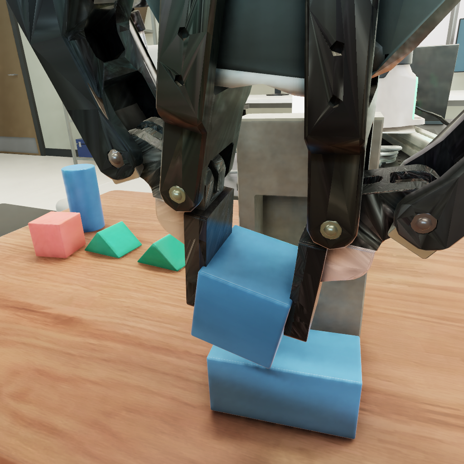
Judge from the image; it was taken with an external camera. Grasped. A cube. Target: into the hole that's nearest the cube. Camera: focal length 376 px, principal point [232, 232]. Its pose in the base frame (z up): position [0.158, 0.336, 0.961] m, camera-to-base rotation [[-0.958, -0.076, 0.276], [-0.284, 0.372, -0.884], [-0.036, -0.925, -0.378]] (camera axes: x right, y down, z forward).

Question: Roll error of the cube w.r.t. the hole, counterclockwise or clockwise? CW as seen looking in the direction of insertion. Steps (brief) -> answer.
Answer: Across its leading end, its midline runs from [229, 254] to [302, 281]
Matched to the hole, that would run from [228, 262] to [303, 274]
So it's rolled about 14° clockwise
Final answer: clockwise
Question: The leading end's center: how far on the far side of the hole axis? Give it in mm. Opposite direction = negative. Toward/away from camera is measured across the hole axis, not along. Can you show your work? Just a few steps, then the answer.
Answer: Leading end at [264, 268], hole at [291, 232]
Gap along the axis ≈ 35.8 mm
Pushed straight in, it lands at [281, 232]
Its miss has a component of 3.5 px to the far side
Scale that way ≈ 2.02 px/mm
Offset = 3.5 / 2.02 = 1.7 mm
Final answer: 1.7
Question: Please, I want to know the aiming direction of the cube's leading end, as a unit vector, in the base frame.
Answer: [-0.11, -0.98, 0.14]
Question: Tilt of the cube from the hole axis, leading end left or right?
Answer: right
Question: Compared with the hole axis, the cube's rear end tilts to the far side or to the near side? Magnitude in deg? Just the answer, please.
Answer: far side, 10 degrees
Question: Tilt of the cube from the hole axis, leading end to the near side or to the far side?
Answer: near side
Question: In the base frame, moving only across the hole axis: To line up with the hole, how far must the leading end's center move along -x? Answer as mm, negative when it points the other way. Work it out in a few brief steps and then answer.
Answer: Move right ≈ 4.4 mm, along [-0.94, 0.00, -0.34]
Move to the far side ≈ -1.7 mm, along [0.34, 0.00, -0.94]
x: 4.4 × -0.94 + -1.7 × 0.34 = -4.7 mm
Final answer: 4.7
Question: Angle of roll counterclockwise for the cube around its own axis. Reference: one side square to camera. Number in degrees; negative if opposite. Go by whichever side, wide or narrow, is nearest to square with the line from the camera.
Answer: 11
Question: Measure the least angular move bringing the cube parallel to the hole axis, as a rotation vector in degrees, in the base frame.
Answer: [8, 0, 6]
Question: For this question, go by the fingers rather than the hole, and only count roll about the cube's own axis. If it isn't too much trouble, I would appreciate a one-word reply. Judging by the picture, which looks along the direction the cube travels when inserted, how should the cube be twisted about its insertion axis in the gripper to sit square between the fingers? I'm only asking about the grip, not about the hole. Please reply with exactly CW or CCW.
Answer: CCW
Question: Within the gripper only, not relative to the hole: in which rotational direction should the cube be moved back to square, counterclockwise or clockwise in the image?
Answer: Counterclockwise
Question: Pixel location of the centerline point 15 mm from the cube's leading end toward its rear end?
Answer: [251, 293]
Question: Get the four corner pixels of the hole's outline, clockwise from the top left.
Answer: [254, 194], [332, 198], [327, 269], [255, 262]
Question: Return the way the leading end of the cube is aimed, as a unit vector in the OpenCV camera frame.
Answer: [0.38, -0.49, 0.79]
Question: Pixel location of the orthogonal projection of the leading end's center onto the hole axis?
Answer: [277, 268]
